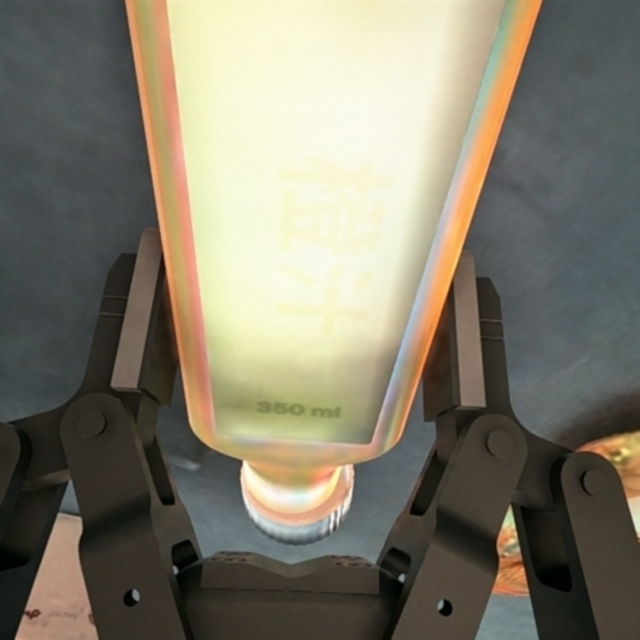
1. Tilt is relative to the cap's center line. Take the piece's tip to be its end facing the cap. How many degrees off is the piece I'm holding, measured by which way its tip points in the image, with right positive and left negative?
-3°

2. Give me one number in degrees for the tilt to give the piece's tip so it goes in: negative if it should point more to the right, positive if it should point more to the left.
-3°

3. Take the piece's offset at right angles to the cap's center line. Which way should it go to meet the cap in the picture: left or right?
Right

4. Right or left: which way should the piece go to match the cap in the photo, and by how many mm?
Right, 1.9 mm
